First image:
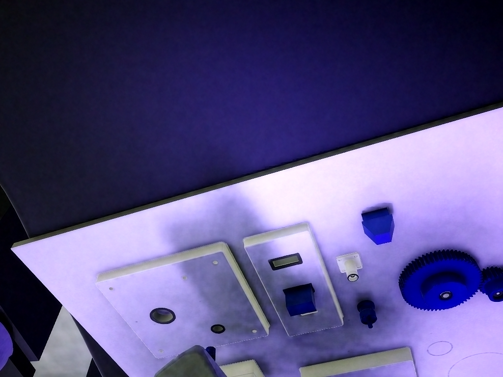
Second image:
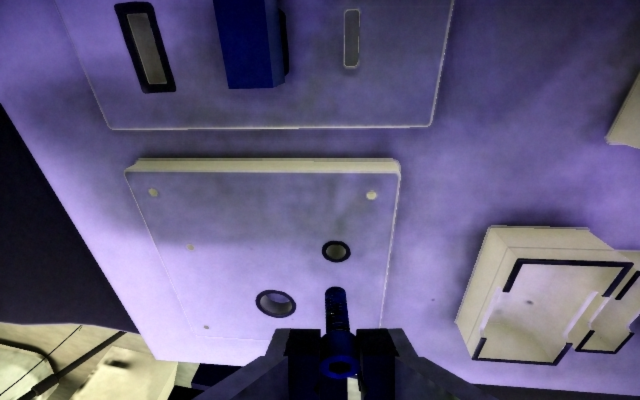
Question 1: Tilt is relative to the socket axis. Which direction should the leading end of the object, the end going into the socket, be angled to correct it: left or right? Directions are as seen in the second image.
right

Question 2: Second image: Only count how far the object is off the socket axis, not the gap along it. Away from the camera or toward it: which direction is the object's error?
Away from the camera.

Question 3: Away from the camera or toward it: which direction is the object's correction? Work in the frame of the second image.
Toward the camera.
